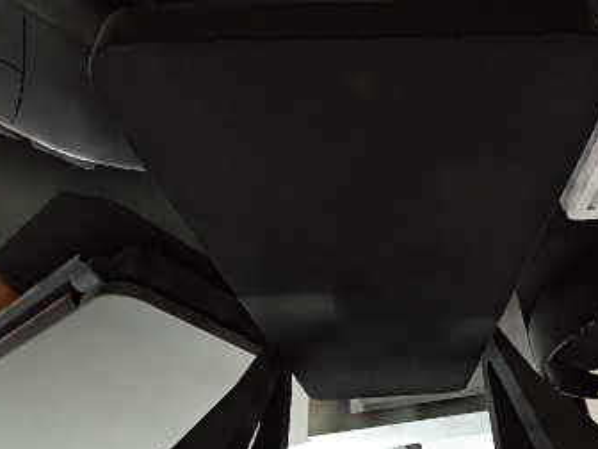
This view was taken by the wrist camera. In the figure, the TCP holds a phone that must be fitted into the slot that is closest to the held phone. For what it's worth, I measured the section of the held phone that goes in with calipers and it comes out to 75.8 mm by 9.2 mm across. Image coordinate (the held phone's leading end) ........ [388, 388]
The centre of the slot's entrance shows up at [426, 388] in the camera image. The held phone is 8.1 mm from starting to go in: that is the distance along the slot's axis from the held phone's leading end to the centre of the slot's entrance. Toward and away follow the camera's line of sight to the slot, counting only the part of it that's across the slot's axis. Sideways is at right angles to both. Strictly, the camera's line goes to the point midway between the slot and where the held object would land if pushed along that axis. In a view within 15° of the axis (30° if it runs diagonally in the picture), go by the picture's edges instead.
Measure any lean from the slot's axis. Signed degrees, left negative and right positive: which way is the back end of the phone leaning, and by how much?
+9°
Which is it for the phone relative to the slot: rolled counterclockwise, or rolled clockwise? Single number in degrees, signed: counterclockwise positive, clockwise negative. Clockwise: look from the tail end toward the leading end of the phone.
-1
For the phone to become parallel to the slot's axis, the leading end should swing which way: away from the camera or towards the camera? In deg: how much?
towards, 10 degrees
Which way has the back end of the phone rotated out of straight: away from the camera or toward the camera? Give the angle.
Toward the camera, 10°
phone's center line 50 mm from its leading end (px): [385, 348]
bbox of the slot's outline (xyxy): [349, 363, 510, 413]
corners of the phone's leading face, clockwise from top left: [319, 383], [455, 375], [457, 393], [319, 401]
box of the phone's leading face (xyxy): [319, 375, 457, 401]
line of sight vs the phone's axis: 18 degrees
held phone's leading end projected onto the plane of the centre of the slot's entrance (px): [391, 394]
